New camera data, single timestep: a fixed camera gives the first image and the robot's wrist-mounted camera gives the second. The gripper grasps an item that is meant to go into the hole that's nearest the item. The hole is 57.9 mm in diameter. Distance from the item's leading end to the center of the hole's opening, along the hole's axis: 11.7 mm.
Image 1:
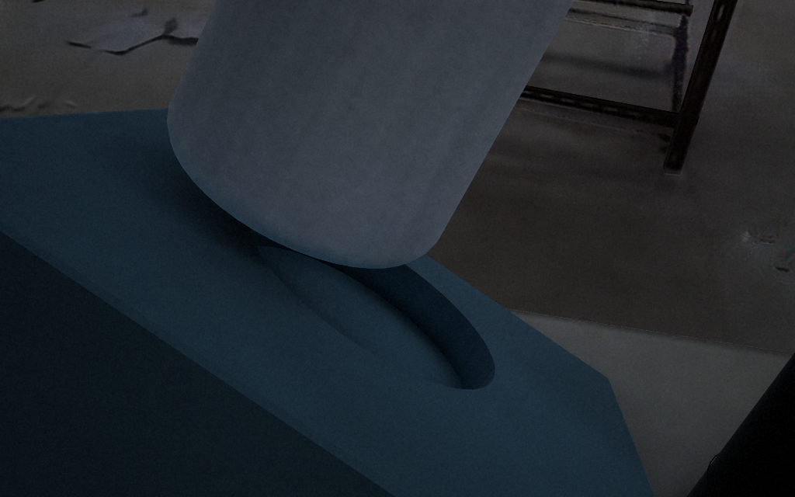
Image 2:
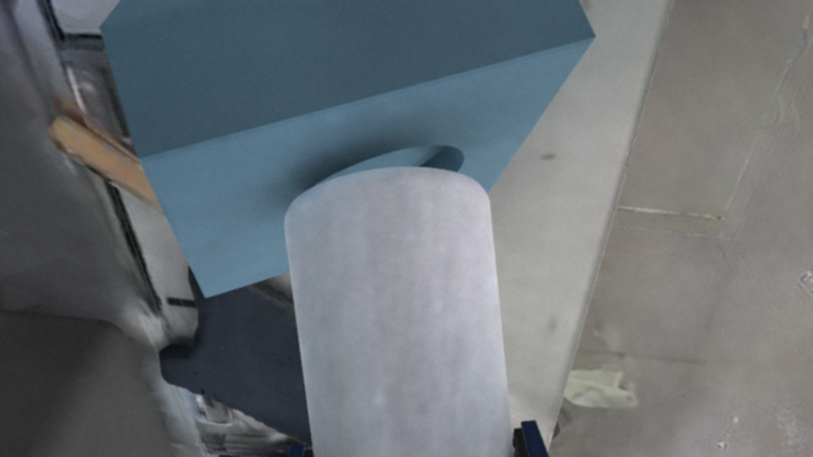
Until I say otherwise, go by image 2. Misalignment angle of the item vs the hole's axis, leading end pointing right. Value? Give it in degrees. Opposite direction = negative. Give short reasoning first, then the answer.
Leading end at x=385, y=202
50 mm back along its center line: x=406, y=385
If it were straight, that would be at x=451, y=376
The difference has a component of 44.7 px left
At about 3.92 px/mm, that's 44.7 / 3.92 = 11.4 mm
Its rear end leans asin(11.4 / 50) = 13° that way, so its leading end points right
=> 13
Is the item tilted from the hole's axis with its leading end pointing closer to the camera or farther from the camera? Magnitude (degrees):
5 deg farther
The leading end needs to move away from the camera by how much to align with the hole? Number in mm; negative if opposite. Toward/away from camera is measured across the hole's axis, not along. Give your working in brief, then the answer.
Image 2: leading end at x=385, y=202, hole at x=376, y=190
Image 1: leading end at x=304, y=179, hole at x=377, y=290
Let g be the gap along the axis, d the offset away from image 2's camera, and s the offset to the right in image 2
s ≈ 1.5 mm
In image 2 it looks 3.9 mm out along the axis: 0.95 g + 0.3 d = 3.9
In image 1 it looks -23.9 mm across the axis (right is positive): 0.97 d - 0.25 s = -23.9
Solving: g = 11.8 mm, d = -24.3 mm
=> 24.3
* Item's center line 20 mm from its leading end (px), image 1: x=349, y=92
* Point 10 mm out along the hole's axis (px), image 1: x=404, y=251
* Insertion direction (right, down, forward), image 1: [-0.55, 0.80, 0.25]
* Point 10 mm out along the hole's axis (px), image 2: x=387, y=220
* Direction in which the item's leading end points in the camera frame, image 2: [-0.11, -0.94, 0.32]
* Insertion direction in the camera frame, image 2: [-0.34, -0.91, 0.24]
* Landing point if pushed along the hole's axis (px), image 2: x=371, y=164
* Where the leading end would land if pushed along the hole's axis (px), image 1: x=273, y=228
